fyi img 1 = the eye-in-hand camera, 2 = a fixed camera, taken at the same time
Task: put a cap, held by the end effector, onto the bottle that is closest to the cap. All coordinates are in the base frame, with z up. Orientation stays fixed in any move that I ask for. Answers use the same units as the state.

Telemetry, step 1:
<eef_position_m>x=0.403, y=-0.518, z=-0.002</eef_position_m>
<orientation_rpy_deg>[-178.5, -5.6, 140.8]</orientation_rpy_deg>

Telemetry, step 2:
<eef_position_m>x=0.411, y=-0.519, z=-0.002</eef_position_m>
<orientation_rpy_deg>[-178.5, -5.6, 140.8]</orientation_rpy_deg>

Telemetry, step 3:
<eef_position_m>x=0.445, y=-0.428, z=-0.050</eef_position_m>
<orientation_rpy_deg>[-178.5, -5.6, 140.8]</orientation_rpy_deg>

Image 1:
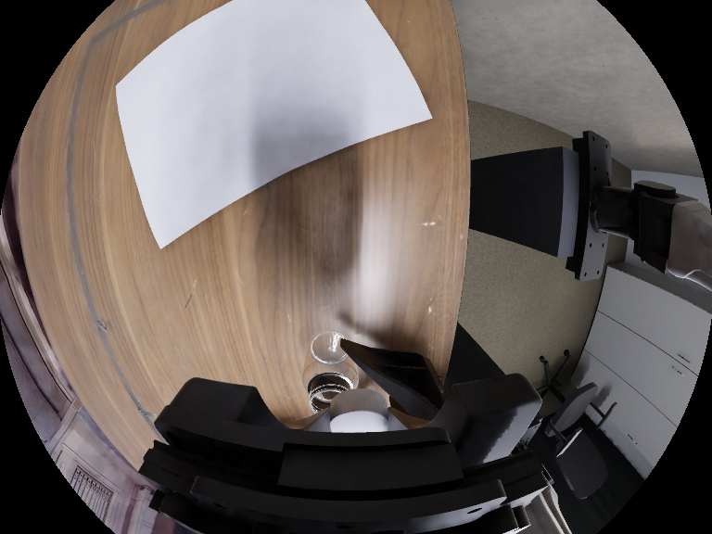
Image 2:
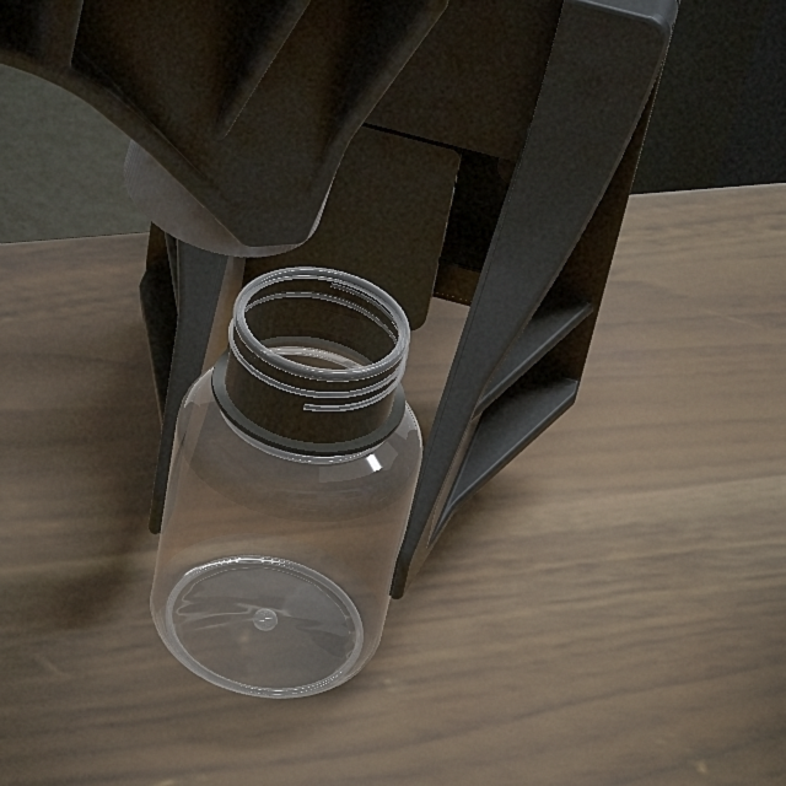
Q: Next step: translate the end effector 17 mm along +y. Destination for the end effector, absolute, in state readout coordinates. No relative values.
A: x=0.445, y=-0.411, z=-0.050
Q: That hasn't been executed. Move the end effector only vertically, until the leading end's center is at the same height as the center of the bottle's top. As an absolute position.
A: x=0.445, y=-0.428, z=-0.066
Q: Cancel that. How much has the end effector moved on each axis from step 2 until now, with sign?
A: x=0.034, y=0.091, z=-0.048
